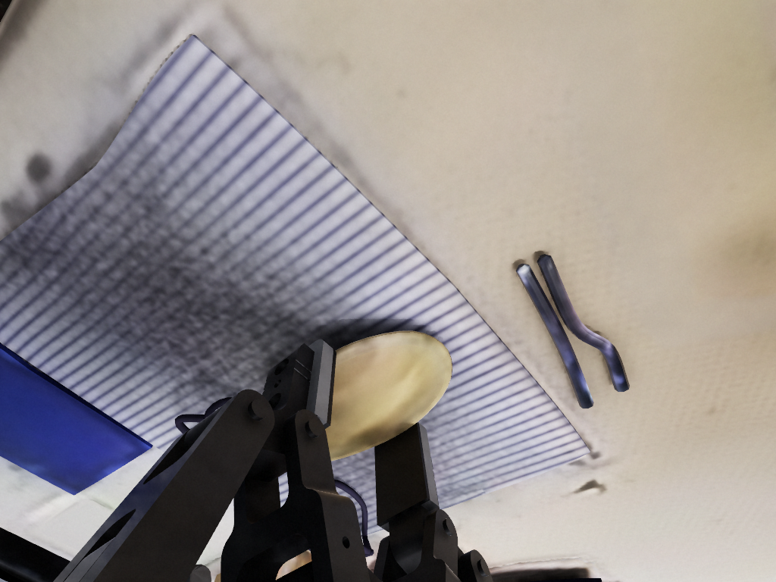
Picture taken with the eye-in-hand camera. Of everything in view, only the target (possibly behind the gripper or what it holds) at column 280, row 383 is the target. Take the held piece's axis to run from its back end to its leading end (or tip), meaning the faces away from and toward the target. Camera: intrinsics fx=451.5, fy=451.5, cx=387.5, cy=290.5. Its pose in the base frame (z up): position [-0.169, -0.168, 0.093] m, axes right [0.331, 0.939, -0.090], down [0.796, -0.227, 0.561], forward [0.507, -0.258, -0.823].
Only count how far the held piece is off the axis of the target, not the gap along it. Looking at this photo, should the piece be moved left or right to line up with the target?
It should be moved left.

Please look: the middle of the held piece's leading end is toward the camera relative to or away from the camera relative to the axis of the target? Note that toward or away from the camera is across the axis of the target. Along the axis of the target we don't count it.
Toward

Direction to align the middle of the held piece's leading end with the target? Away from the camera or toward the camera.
Away

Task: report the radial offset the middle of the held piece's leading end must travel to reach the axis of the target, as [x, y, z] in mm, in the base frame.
[-4.0, -36.4, 0.0]

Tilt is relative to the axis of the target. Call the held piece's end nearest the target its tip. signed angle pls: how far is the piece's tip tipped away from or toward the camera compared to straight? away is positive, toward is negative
+10.4°

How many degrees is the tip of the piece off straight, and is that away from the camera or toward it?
10.4°, away from the camera

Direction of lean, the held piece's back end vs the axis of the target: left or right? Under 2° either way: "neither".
Right

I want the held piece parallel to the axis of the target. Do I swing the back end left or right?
Left

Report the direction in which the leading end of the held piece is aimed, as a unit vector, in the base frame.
[0.04, -0.25, -0.97]

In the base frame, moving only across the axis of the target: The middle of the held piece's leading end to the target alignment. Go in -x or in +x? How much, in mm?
-x, 4 mm

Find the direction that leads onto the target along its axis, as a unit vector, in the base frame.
[0.00, 0.00, -1.00]
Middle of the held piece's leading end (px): (359, 394)
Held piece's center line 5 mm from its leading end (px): (360, 403)
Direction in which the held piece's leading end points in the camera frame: [-0.13, -0.46, 0.88]
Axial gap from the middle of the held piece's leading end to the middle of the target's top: 11 mm
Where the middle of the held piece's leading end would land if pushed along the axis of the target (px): (363, 374)
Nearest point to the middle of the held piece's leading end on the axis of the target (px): (272, 402)
